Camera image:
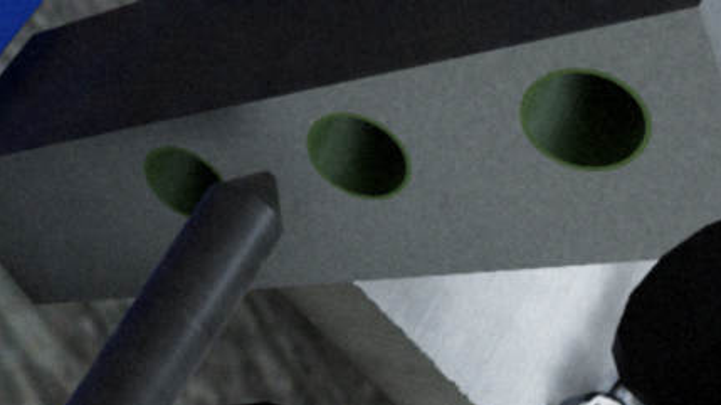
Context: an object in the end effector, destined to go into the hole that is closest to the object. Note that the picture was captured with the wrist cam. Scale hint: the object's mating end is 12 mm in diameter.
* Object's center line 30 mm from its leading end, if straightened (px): (166, 335)
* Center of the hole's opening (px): (358, 157)
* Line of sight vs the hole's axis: 49°
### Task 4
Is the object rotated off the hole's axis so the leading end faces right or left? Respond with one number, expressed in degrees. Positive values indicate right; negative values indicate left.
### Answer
1
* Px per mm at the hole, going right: 7.0
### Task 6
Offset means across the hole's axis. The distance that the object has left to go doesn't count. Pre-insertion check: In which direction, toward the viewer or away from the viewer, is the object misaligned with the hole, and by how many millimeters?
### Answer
Toward the viewer, 2.6 mm
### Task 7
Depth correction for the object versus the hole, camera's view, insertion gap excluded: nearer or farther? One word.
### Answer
farther
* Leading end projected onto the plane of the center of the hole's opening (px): (309, 112)
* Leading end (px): (269, 175)
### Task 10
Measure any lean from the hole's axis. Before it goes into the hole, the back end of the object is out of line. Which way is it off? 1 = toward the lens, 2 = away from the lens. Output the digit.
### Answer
2
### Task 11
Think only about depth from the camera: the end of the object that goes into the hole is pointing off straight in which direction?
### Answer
Toward the camera
